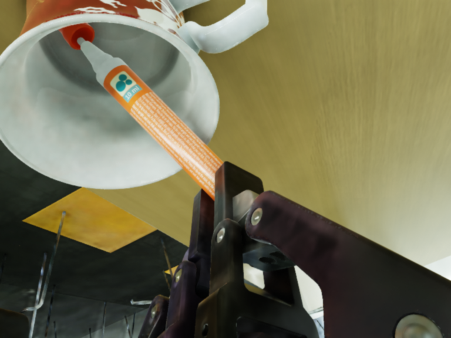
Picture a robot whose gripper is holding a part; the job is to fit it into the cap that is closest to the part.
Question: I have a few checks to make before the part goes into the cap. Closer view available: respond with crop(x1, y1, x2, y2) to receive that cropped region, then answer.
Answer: crop(40, 0, 140, 100)
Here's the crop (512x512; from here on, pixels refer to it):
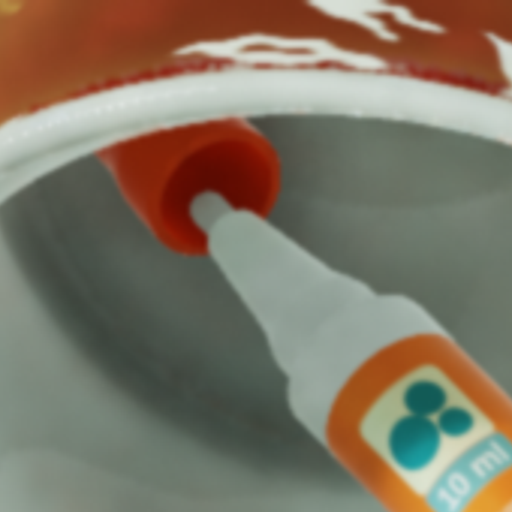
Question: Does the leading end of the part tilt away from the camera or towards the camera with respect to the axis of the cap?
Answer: Away
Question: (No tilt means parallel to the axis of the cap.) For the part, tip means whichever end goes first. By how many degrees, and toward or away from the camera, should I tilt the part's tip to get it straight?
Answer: 2 degrees, toward the camera.
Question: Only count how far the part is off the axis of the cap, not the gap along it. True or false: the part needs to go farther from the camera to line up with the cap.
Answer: True
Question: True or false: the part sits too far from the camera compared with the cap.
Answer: False
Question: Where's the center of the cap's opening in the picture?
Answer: (217, 194)
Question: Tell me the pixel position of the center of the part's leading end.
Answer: (202, 202)
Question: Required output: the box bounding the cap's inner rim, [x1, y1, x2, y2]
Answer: [161, 139, 271, 245]
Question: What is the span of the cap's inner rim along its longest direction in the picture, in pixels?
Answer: 123
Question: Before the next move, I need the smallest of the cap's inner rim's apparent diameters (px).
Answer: 91
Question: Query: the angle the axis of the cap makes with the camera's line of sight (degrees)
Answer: 52
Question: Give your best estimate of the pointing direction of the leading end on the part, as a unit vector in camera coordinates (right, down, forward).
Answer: [-0.70, -0.70, 0.12]
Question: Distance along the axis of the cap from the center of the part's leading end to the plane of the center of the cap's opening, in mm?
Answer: 1.6 mm
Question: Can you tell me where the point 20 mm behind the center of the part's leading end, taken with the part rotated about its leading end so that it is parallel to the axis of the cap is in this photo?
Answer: (332, 336)
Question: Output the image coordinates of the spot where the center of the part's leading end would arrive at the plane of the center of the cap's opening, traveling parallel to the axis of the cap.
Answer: (191, 192)
